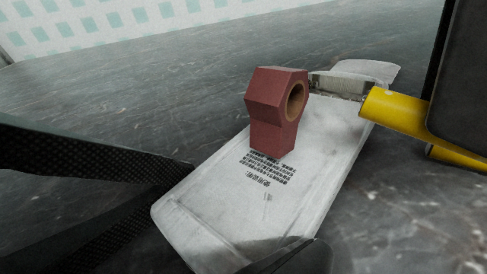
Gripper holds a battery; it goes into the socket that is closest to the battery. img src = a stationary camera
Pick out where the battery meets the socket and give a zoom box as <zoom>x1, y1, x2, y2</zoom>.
<zoom>250, 0, 470, 220</zoom>
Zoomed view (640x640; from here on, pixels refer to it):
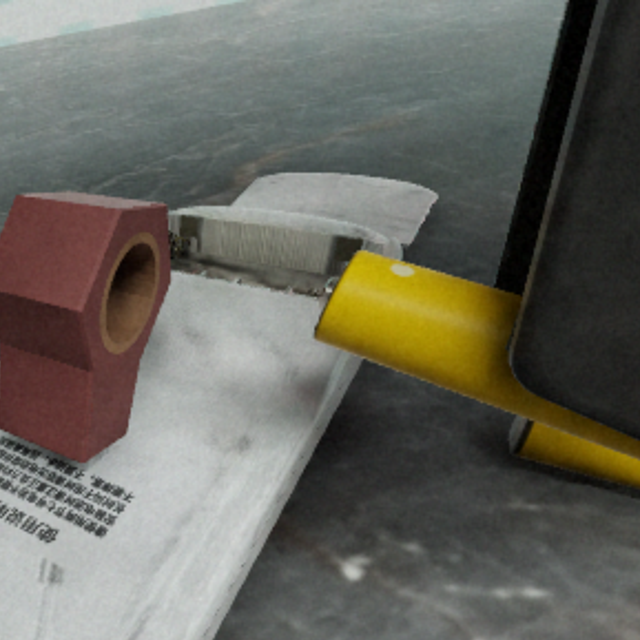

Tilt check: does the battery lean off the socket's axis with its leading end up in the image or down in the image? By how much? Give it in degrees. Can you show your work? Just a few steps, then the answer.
Leading end at (323, 291)
10 mm back along its center line: (428, 326)
If it were straight, that would be at (435, 312)
The difference has a component of 14.8 px down in the image
At about 10.68 px/mm, that's 14.8 / 10.68 = 1.4 mm
Its rear end leans asin(1.4 / 10) = 8° that way, so its leading end points up in the image
Answer: 8° up

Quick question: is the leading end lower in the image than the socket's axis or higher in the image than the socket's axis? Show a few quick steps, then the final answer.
Leading end at (323, 291), socket at (131, 294)
Gap along the axis ≈ 21.4 mm
Pushed straight in, it lands at (140, 257)
Its miss has a component of 38.1 px up in the image
Scale that way ≈ 8.04 px/mm
Offset = 38.1 / 8.04 = 4.7 mm
Answer: Higher

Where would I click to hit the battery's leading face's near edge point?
(318, 289)

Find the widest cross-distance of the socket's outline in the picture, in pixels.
105

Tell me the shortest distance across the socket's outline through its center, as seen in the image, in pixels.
43

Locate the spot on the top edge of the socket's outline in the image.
(145, 242)

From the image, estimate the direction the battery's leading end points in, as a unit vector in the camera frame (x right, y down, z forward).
[-0.77, -0.43, 0.48]

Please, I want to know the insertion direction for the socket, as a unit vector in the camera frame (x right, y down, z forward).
[-0.77, -0.30, 0.57]

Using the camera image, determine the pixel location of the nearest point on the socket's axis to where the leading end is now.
(309, 334)
